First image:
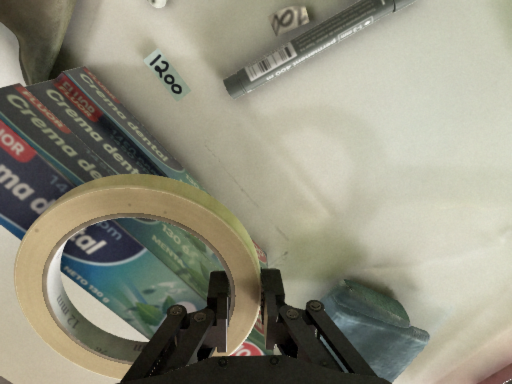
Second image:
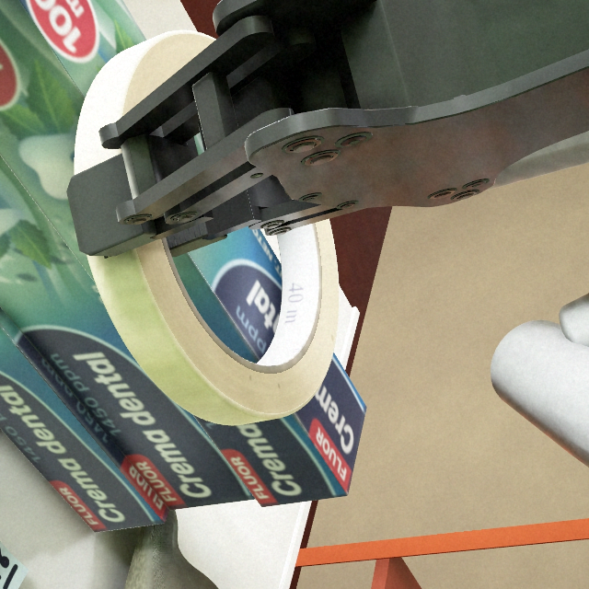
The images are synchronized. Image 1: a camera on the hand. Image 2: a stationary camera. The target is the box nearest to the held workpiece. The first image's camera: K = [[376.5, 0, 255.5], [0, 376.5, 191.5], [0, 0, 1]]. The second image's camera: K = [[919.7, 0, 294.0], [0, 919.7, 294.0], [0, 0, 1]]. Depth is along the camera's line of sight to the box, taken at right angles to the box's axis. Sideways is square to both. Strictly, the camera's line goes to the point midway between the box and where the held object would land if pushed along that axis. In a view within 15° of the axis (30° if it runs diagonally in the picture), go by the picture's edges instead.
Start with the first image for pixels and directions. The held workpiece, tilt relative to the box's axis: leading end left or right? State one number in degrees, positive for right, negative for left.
-1
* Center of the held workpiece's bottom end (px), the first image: x=147, y=278
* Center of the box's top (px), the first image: x=120, y=274
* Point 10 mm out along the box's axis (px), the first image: x=113, y=288
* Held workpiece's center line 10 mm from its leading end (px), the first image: x=142, y=292
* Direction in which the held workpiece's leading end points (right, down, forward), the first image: [-0.05, -0.40, 0.91]
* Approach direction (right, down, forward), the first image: [-0.03, -0.40, 0.92]
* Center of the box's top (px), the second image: x=228, y=241
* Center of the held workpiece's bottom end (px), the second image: x=207, y=234
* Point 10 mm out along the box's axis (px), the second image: x=258, y=233
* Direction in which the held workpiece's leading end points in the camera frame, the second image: [-0.86, 0.22, 0.46]
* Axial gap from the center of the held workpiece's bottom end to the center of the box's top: 1.3 mm
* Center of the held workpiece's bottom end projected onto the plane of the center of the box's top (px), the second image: x=203, y=235
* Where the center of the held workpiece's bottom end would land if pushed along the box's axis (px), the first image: x=148, y=277
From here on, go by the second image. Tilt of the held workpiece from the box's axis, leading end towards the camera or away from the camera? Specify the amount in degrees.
Away, 1°
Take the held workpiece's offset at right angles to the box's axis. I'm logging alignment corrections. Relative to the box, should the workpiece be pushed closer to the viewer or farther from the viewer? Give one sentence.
It should be pushed farther from the viewer.
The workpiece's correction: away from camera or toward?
Away from the camera.
